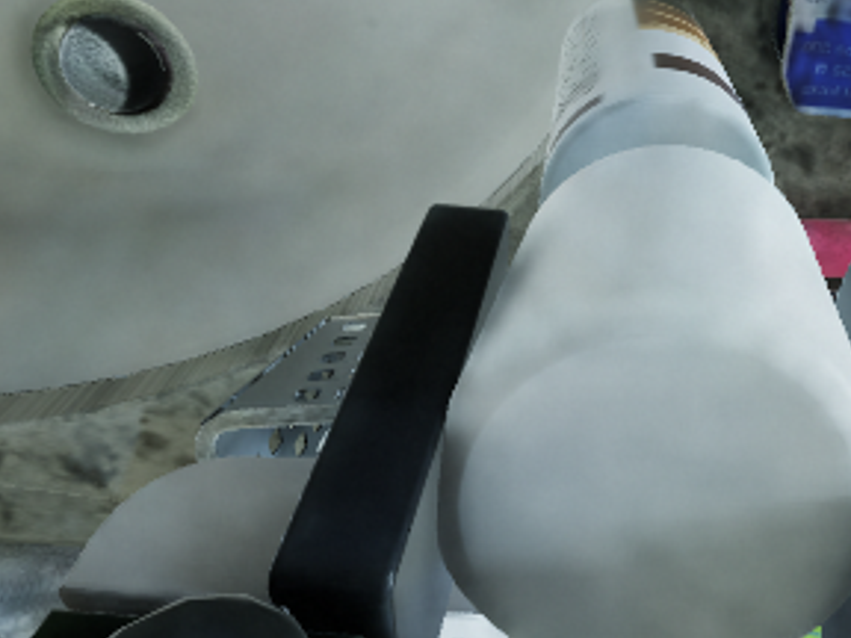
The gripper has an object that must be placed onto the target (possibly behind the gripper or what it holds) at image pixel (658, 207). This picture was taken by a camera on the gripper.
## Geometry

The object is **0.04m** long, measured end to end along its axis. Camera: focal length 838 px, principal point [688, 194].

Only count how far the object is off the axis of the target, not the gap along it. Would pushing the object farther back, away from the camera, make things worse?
No
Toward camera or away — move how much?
2.3 mm away from the camera.
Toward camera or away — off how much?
2.3 mm toward the camera.
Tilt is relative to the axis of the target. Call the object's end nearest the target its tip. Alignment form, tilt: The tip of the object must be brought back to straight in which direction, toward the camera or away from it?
The tip must be brought back 7° toward the camera.
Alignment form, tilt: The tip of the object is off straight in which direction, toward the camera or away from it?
The tip is off straight by 7° away from the camera.
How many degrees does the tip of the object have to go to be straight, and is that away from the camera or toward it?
7°, toward the camera
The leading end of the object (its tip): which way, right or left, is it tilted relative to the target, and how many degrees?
Right, 4°
